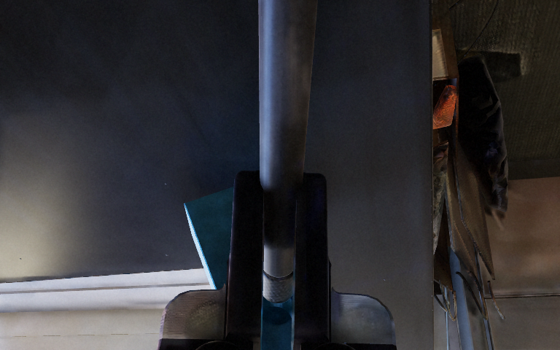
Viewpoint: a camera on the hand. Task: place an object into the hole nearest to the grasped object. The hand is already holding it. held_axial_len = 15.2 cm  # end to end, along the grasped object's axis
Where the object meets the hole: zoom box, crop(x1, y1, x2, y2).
crop(190, 190, 350, 350)
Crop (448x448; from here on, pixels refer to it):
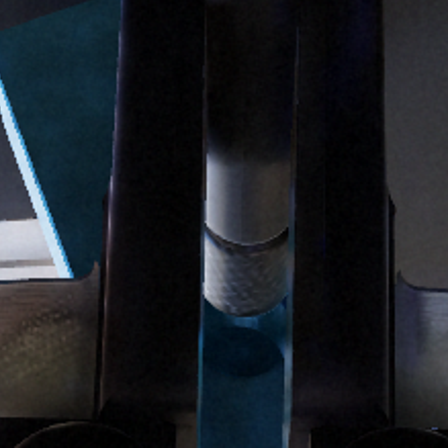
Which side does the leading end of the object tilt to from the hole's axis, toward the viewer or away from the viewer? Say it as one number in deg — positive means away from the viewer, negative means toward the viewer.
-8
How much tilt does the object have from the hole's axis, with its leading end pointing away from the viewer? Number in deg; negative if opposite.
-8
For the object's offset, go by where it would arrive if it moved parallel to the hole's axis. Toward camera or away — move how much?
3.1 mm toward the camera.
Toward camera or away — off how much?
3.1 mm away from the camera.
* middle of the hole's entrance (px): [240, 329]
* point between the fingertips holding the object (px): [253, 9]
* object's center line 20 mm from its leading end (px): [247, 177]
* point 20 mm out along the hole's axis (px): [244, 260]
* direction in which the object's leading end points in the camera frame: [-0.02, 0.62, 0.79]
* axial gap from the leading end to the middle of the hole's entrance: 5.9 mm
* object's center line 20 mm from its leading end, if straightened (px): [247, 204]
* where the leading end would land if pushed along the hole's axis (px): [242, 300]
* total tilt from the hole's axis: 8°
